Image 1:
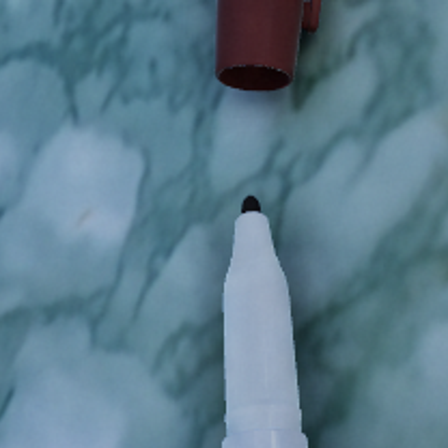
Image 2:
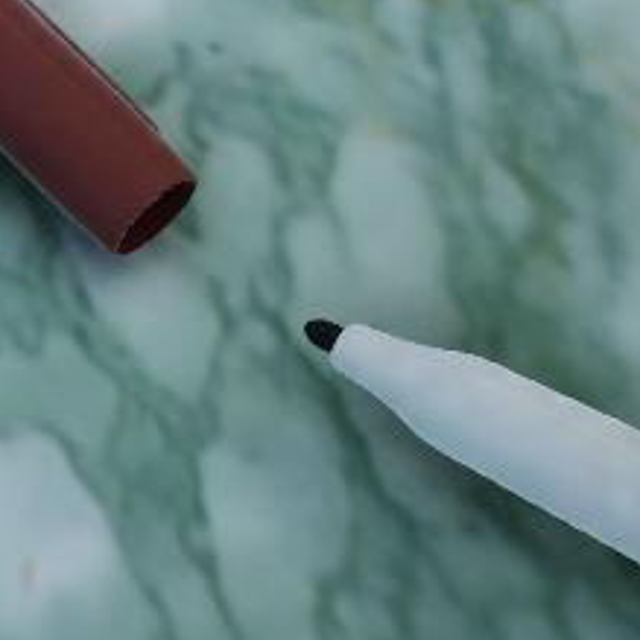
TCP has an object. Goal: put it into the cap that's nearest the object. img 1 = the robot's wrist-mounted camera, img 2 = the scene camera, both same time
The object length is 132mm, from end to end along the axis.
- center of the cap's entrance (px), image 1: [254, 78]
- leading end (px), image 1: [250, 195]
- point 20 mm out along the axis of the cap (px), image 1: [242, 228]
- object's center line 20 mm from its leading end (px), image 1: [258, 339]
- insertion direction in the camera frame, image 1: [0.08, -1.00, 0.01]
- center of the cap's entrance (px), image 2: [156, 217]
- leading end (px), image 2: [305, 324]
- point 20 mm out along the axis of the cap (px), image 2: [318, 376]
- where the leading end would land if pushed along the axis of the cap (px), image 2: [171, 196]
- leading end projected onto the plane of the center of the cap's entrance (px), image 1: [259, 71]
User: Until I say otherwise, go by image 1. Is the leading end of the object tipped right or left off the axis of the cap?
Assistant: left
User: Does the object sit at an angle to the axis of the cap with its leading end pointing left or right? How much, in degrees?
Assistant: 7 deg left
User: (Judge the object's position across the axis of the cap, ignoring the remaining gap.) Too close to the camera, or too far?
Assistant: Too close.
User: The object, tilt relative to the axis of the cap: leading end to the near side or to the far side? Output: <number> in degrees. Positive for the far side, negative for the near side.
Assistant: 18
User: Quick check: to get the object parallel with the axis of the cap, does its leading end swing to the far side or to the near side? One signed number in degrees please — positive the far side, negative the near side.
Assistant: -18
